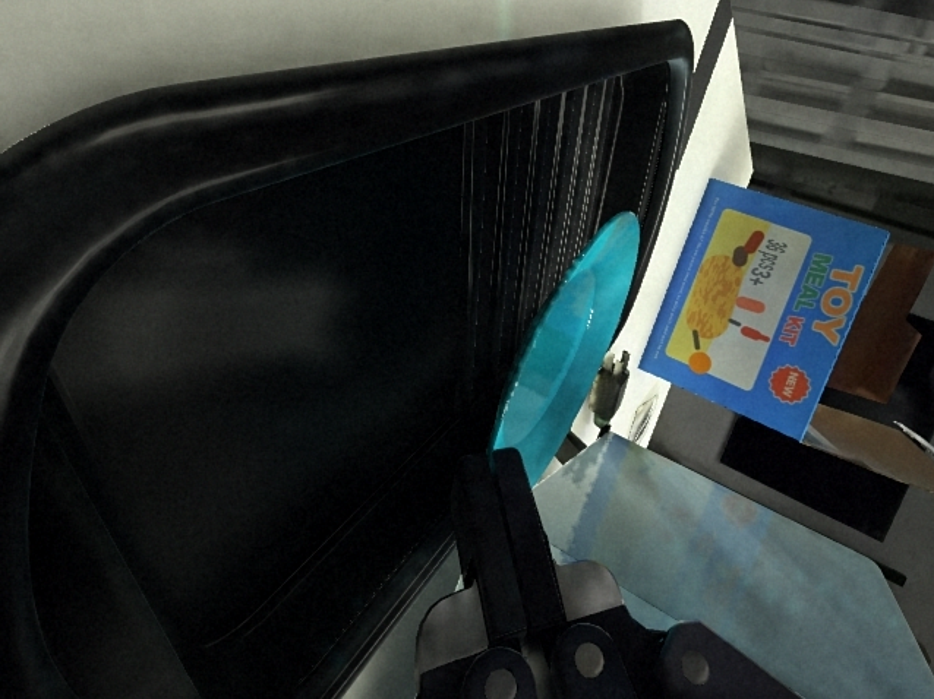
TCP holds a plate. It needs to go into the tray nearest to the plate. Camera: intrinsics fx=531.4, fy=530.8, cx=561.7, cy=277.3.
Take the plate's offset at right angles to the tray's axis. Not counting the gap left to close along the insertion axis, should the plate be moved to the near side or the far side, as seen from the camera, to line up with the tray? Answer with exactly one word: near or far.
near
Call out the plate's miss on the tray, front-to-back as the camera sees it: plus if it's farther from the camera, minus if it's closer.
+7 mm
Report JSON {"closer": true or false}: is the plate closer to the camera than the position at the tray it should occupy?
{"closer": false}
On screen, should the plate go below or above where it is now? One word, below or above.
above
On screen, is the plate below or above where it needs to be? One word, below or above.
below
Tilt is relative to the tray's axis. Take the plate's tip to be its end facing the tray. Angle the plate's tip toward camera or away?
away
